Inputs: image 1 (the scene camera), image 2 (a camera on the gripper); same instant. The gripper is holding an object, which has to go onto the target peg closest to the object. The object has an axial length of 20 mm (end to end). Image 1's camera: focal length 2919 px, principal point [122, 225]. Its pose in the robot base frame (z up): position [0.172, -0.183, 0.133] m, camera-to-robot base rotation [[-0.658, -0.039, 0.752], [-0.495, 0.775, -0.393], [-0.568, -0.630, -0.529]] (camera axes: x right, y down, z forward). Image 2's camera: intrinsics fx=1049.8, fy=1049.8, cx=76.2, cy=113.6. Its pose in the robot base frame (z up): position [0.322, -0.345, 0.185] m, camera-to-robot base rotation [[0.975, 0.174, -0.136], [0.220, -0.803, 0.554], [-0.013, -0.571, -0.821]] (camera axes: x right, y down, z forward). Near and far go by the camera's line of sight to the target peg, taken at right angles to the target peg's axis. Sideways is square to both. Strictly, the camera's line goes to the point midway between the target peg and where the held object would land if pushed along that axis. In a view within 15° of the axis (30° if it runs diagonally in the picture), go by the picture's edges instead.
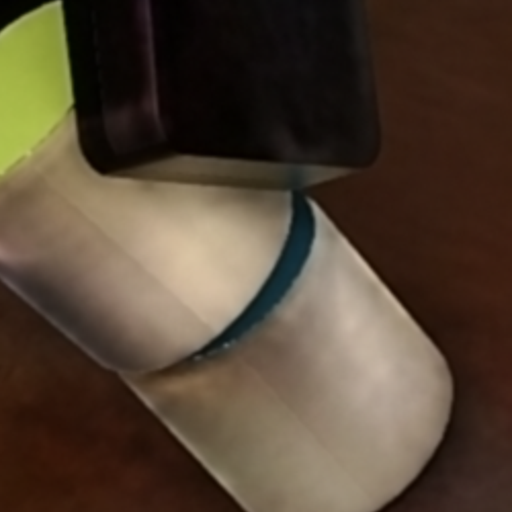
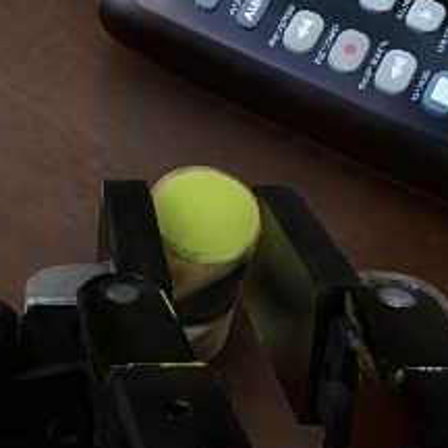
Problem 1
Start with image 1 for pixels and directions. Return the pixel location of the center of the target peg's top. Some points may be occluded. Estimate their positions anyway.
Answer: [206, 278]
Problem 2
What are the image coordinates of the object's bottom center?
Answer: [192, 267]
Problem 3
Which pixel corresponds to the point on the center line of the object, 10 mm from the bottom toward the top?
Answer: [98, 182]
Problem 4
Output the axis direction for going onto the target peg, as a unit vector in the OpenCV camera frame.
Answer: [0.57, 0.63, 0.53]
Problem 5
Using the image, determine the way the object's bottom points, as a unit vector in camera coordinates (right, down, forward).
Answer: [0.65, 0.58, 0.49]
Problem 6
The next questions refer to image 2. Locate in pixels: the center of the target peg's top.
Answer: [187, 278]
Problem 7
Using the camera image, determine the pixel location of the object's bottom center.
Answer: [186, 271]
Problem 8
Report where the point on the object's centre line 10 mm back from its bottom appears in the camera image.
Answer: [195, 241]
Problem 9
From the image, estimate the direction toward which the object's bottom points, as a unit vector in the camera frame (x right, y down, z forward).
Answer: [-0.07, 0.61, 0.79]
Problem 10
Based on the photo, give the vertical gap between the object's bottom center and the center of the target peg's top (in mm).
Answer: 1.7
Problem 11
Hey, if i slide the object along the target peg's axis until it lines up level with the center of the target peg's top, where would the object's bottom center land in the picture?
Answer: [185, 275]
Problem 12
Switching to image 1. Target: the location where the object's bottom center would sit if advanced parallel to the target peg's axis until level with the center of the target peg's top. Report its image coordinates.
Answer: [206, 283]
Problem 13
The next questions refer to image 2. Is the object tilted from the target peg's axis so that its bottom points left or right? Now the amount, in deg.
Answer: 4° left
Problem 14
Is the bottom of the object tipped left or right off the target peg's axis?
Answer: left
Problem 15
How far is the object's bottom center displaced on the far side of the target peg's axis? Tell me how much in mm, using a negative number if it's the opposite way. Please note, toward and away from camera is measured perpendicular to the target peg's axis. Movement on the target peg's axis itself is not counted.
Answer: +0.5
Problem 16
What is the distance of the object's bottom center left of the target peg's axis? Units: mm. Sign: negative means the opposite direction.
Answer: +0.3
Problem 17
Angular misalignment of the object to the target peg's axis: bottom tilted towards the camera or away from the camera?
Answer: towards
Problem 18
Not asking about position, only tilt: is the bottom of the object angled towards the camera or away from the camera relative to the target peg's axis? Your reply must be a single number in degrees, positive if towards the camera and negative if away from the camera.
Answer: +4
